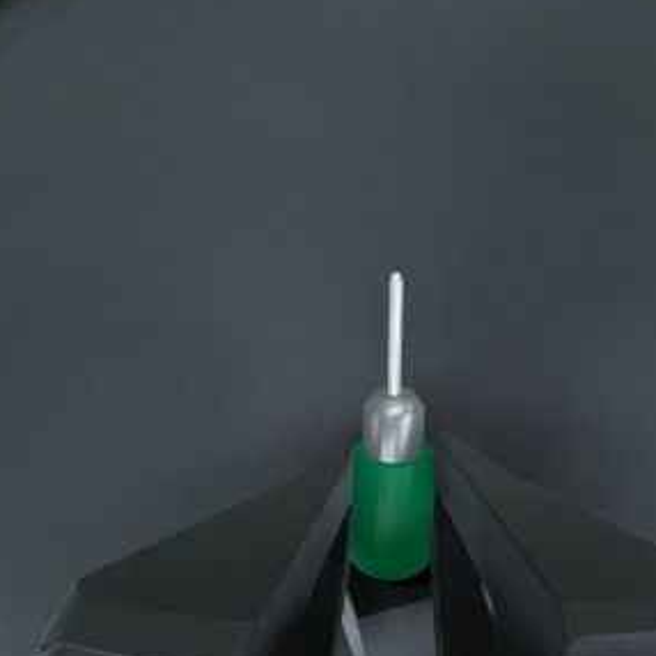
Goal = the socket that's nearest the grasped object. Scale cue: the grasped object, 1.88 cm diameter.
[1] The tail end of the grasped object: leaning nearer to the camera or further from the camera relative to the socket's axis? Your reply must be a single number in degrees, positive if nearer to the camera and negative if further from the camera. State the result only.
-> 3
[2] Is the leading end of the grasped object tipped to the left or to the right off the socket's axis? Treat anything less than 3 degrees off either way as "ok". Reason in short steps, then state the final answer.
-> Leading end at x=390, y=556
50 mm back along its center line: x=395, y=337
If it were straight, that would be at x=356, y=336
The difference has a component of 38.2 px to the right
At about 5.32 px/mm, that's 38.2 / 5.32 = 7.2 mm
Its tail end leans asin(7.2 / 50) = 8° that way, so its leading end points to the left
Final answer: left
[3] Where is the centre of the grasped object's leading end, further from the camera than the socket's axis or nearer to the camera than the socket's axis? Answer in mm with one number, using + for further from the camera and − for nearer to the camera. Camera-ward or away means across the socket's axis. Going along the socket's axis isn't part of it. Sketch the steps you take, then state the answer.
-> Leading end at x=390, y=556, socket at x=413, y=559
Gap along the axis ≈ 1.4 mm
Pushed straight in, it lands at x=391, y=561
Its miss has a component of 2.0 px further from the camera
Scale that way ≈ 2.49 px/mm
Offset = 2.0 / 2.49 = 0.8 mm
Final answer: 0.8
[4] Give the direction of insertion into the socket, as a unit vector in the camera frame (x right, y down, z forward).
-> [0.14, 0.92, 0.38]
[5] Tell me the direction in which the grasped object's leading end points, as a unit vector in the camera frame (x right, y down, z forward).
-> [-0.01, 0.90, 0.43]
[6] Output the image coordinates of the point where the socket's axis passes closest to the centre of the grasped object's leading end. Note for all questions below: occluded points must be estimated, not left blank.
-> x=413, y=554
